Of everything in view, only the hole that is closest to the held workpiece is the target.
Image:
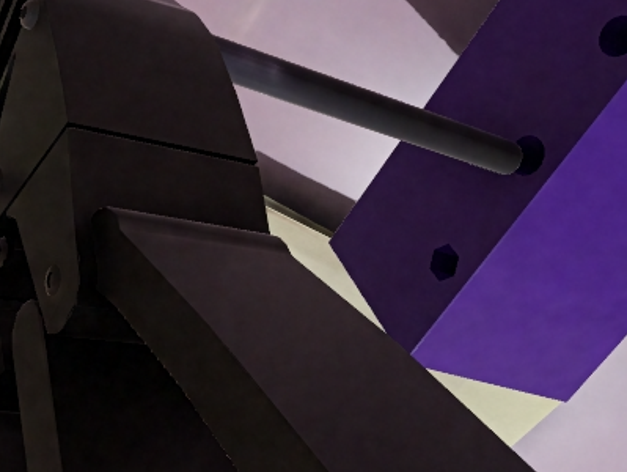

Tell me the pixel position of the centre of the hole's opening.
[526, 155]
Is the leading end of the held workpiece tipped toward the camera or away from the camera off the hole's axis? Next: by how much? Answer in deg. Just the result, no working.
0°
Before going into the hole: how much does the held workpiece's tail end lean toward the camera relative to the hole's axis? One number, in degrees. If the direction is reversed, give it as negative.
0
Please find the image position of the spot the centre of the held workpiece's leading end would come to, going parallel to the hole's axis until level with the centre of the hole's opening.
[527, 165]
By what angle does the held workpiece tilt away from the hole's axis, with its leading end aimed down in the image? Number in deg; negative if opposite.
-1
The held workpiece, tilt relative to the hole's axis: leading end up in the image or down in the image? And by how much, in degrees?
up, 1°
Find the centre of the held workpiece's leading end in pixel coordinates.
[509, 158]
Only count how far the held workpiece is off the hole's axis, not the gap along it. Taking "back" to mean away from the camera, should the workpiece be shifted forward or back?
back
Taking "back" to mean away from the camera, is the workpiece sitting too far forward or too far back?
too far forward
